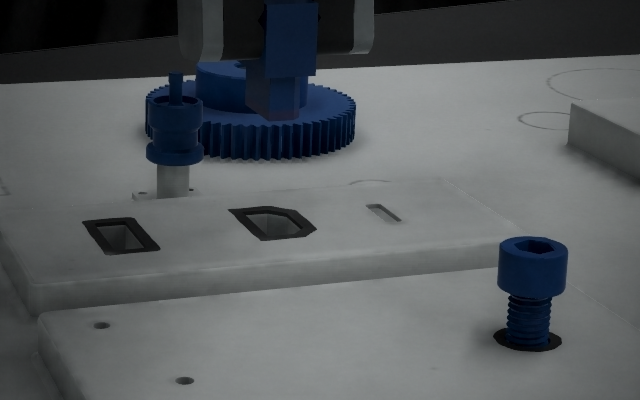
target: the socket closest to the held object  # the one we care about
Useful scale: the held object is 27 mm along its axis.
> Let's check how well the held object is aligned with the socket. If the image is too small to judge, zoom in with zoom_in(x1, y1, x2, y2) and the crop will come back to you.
zoom_in(110, 0, 470, 360)
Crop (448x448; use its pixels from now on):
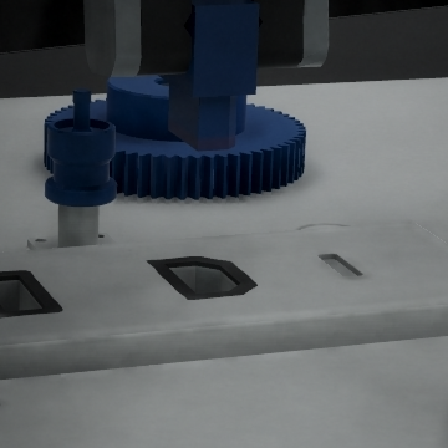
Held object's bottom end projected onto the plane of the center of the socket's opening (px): x=199, y=270

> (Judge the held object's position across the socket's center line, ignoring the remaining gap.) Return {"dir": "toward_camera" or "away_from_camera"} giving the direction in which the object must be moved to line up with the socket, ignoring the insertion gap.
{"dir": "toward_camera"}

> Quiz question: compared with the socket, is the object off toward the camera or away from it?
Away from it
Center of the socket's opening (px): x=205, y=276
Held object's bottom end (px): x=203, y=139
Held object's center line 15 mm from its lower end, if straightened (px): x=205, y=59

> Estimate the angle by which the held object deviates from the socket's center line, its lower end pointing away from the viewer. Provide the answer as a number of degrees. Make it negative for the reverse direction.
-0.6

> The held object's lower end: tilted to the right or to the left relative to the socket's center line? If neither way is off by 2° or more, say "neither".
neither
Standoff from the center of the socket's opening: 2.54 cm

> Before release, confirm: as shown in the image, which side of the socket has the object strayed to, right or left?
Left

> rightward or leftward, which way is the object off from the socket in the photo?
leftward
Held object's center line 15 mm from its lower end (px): x=205, y=59
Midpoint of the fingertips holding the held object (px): x=207, y=76
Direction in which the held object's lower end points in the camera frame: [-0.03, 0.96, 0.29]
